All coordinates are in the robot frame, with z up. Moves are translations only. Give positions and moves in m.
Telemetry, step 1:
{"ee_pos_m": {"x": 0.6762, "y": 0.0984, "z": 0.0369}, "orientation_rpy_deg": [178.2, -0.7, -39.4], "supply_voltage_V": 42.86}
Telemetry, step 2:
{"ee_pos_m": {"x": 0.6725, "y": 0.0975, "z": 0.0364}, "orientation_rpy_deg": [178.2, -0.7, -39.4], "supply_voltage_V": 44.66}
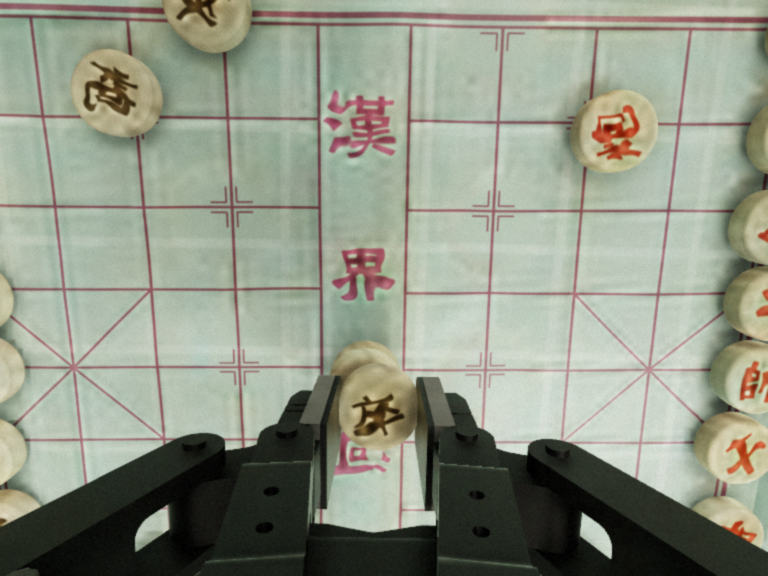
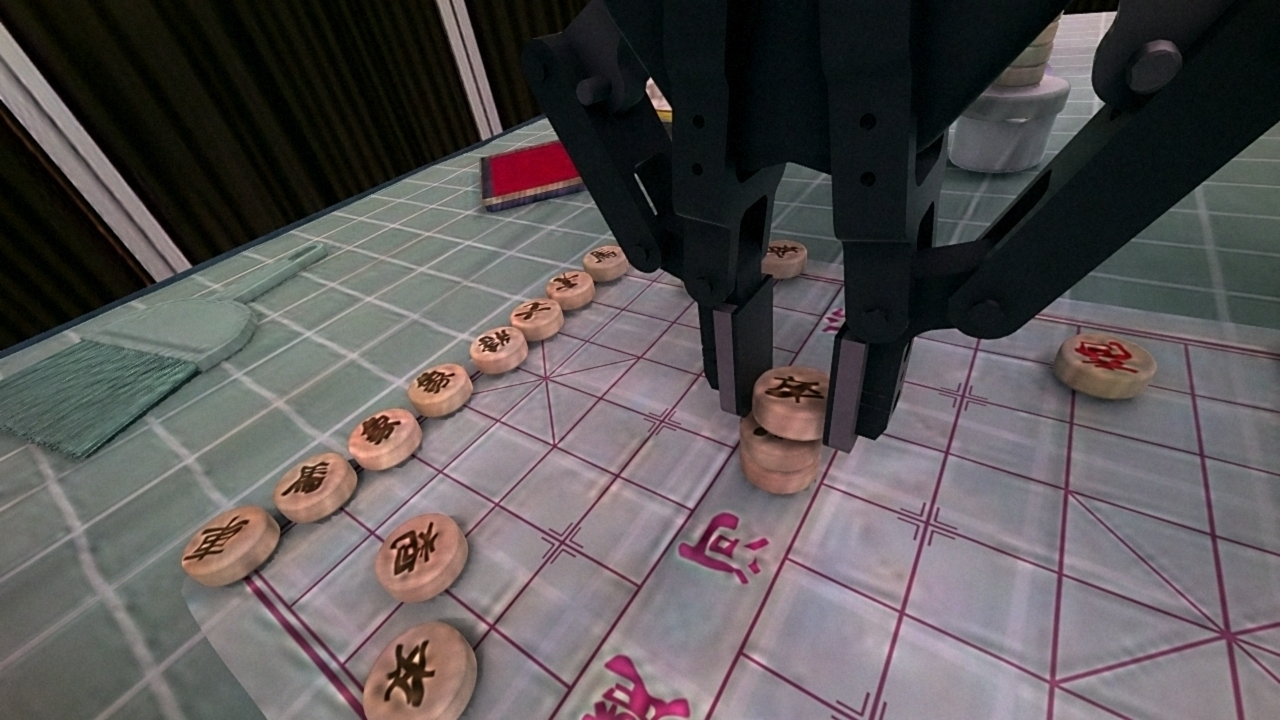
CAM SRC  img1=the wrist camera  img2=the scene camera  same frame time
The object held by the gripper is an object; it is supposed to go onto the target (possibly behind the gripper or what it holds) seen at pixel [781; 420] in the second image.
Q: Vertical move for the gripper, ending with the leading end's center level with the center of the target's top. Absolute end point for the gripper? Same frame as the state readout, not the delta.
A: {"x": 0.6725, "y": 0.0975, "z": 0.0316}
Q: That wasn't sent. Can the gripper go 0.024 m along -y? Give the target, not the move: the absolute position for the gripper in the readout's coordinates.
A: {"x": 0.6725, "y": 0.0735, "z": 0.0364}
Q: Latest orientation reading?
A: [178.2, -0.7, -39.4]
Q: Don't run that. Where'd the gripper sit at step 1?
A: {"x": 0.6762, "y": 0.0984, "z": 0.0369}
